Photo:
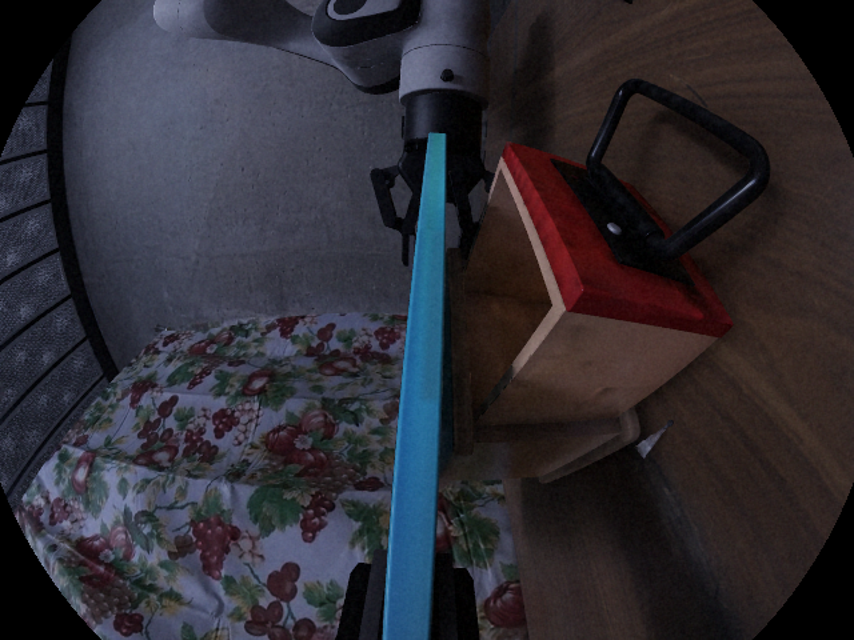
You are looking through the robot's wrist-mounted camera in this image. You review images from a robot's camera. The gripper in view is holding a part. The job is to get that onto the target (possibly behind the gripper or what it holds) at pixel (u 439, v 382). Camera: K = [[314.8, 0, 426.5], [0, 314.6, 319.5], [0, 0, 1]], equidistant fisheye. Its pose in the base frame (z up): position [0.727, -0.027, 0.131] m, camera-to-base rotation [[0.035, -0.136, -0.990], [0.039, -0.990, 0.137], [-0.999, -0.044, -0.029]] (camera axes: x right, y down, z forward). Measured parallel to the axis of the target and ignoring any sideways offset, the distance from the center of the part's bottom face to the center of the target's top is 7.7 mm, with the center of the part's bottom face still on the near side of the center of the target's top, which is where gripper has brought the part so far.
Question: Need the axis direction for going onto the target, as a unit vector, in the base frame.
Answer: [0.00, 0.00, -1.00]
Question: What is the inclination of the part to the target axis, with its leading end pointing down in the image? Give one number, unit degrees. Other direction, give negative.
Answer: +1
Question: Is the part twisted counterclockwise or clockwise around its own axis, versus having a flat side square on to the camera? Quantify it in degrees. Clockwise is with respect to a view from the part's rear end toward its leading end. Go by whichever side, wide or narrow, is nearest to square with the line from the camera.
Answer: counterclockwise, 23°
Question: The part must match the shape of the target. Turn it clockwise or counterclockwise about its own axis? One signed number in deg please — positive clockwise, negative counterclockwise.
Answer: -4
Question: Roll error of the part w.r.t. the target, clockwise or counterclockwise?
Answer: clockwise
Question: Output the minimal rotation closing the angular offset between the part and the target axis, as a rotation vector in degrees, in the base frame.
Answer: [1, 1, 0]
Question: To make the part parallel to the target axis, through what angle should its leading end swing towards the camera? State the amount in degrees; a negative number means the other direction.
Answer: -1
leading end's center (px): (431, 379)
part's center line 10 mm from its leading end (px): (417, 378)
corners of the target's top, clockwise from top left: (446, 243), (453, 452), (432, 489), (433, 351)
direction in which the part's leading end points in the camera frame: [1.00, 0.06, 0.00]
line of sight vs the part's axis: 88°
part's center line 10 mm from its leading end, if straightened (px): (417, 378)
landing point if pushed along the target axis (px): (442, 379)
